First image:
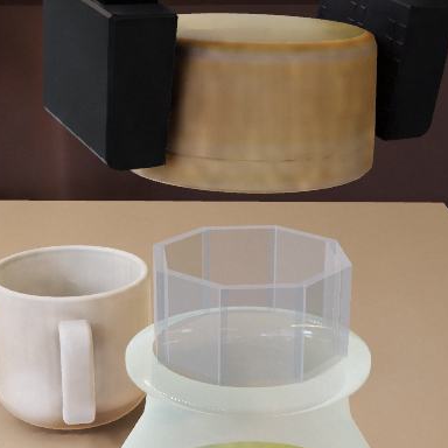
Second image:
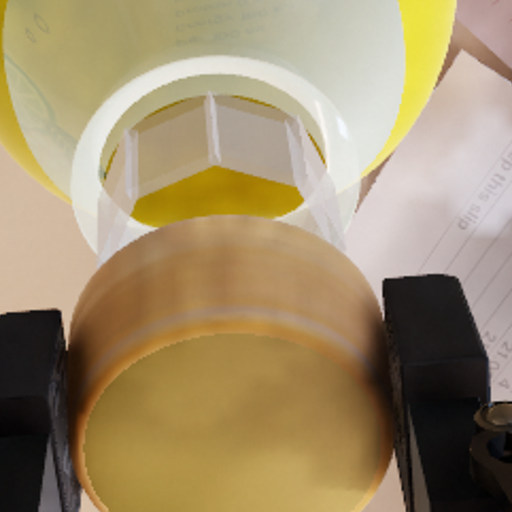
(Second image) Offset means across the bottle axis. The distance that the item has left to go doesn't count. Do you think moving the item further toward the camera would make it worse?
No
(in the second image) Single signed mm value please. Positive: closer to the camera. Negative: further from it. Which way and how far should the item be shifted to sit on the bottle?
1.9
